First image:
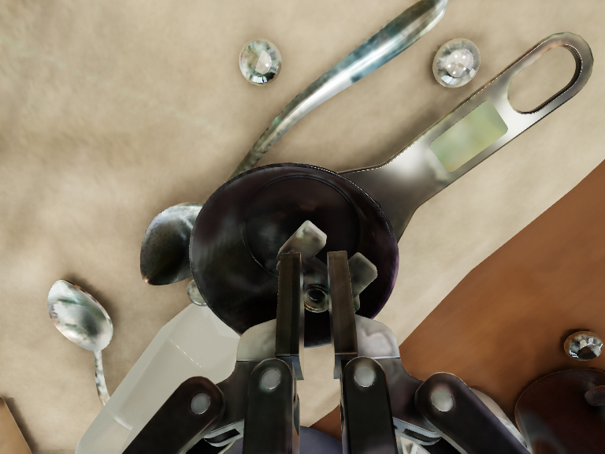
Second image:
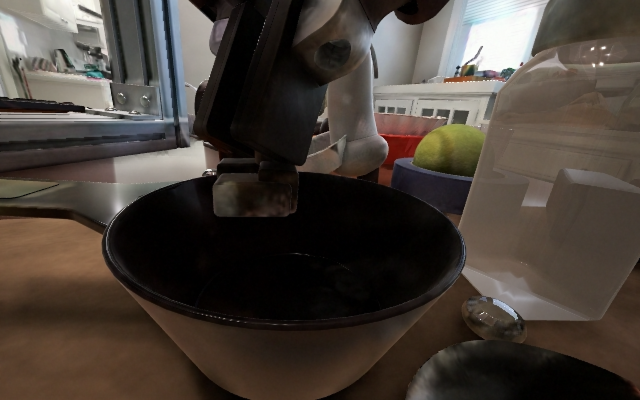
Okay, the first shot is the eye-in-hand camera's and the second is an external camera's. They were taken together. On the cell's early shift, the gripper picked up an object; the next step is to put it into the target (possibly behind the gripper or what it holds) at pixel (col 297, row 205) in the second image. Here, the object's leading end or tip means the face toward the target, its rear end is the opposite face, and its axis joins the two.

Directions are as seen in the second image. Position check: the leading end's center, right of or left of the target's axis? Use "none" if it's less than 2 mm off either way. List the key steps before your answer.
Leading end at (254,193), target at (297,205)
Gap along the axis ≈ 0.6 mm
Pushed straight in, it lands at (254,194)
Its miss has a component of 43.6 px left
Scale that way ≈ 3.22 px/mm
Offset = 43.6 / 3.22 = 13.5 mm
Final answer: Left
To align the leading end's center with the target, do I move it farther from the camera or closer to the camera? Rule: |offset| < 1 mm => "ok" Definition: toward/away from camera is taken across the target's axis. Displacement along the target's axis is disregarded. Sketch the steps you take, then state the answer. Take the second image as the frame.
The second image: leading end at (254,193), target at (297,205)
The first image: leading end at (329,261), target at (292,267)
Let g be the gap along the axis, d the offset away from the second image's camera, and s the offset to the right in the second image
s ≈ -13.5 mm
In the second image it looks 3.4 mm out along the axis: 0.93 g + 0.37 d + 0.04 s = 3.4
In the first image it looks 14.6 mm across the axis (right is positive): 0.87 d - 0.5 s = 14.6
Solving: g = 0.6 mm, d = 9.0 mm
Final answer: Closer
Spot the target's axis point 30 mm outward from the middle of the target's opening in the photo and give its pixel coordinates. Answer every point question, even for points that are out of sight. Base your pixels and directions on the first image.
(281,309)
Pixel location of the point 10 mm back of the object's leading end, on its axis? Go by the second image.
(254,162)
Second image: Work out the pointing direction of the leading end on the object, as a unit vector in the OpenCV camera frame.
[-0.10, 0.93, 0.34]
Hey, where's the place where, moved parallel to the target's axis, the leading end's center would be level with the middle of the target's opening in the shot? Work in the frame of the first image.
(329,261)
